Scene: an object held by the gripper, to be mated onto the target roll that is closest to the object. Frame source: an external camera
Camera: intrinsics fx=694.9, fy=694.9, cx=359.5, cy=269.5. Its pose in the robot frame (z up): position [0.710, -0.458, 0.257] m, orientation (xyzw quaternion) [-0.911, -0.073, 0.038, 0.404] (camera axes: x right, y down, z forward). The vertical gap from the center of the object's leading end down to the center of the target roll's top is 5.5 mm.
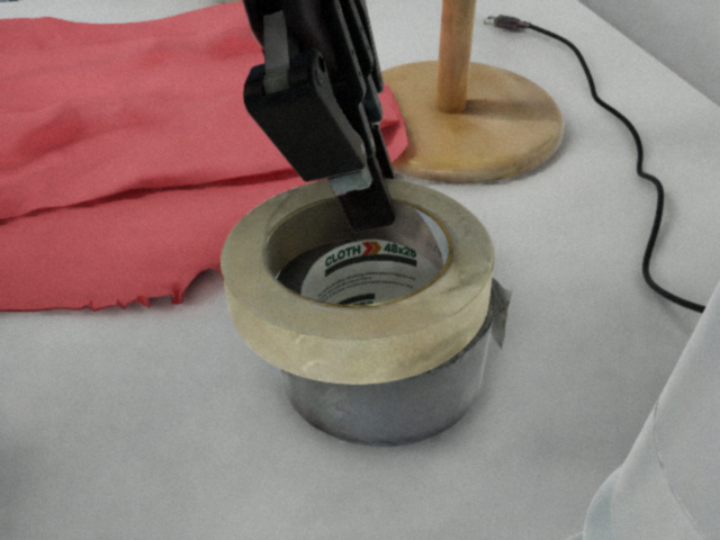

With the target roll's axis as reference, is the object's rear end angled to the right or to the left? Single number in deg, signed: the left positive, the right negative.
0
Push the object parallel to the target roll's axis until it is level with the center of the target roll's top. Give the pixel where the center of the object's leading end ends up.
[358, 297]
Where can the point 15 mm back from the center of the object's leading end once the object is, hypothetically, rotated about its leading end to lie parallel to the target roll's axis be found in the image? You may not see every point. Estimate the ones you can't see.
[358, 264]
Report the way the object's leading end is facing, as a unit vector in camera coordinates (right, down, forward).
[0.02, 0.78, 0.62]
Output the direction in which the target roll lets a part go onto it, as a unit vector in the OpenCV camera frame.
[0.01, 0.74, 0.67]
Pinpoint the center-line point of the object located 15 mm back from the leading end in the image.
[357, 262]
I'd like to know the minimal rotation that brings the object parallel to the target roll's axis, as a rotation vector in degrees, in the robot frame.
[4, 1, 0]
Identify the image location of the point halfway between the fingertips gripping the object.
[376, 210]
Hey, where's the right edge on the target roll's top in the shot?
[494, 290]
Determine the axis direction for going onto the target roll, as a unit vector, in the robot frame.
[0.00, 0.00, -1.00]
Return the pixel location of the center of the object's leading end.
[358, 289]
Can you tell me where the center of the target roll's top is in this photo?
[382, 290]
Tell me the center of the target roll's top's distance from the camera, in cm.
32.1 cm
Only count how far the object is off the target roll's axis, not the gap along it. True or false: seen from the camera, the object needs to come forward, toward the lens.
False
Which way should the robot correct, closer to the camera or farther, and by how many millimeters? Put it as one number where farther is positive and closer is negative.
+4.9 mm
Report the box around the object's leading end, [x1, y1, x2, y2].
[228, 217, 488, 385]
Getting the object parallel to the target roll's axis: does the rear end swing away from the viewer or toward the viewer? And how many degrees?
4° toward
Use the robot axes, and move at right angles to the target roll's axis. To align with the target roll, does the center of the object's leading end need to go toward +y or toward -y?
+y
